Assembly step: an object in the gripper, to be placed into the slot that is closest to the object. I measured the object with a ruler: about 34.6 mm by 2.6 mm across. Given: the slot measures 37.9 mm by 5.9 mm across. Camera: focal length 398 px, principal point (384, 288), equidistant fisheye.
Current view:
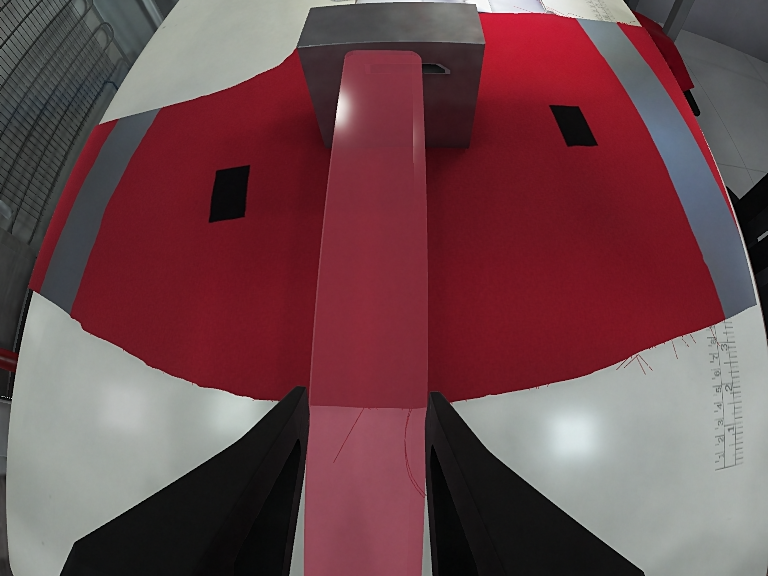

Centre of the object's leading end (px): (383, 52)
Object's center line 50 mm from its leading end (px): (379, 129)
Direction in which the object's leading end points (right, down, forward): [0.03, -0.95, 0.32]
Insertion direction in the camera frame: [0.05, -0.94, 0.35]
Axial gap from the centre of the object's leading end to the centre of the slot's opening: 8.3 mm
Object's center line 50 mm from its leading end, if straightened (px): (377, 127)

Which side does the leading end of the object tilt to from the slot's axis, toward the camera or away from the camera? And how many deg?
Toward, 2°

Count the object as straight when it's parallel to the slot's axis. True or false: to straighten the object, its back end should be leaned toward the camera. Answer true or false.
true

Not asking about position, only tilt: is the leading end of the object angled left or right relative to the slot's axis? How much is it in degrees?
Left, 1°

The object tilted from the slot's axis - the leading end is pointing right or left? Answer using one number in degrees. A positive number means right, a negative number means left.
-1

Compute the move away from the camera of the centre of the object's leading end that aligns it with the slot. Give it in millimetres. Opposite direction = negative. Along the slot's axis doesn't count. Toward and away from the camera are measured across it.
+15.6

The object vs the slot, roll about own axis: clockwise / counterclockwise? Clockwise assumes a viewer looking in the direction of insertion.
Clockwise

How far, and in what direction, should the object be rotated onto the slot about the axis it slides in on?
3 degrees counterclockwise

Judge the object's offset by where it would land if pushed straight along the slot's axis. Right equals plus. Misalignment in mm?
-11.9 mm
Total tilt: 2°
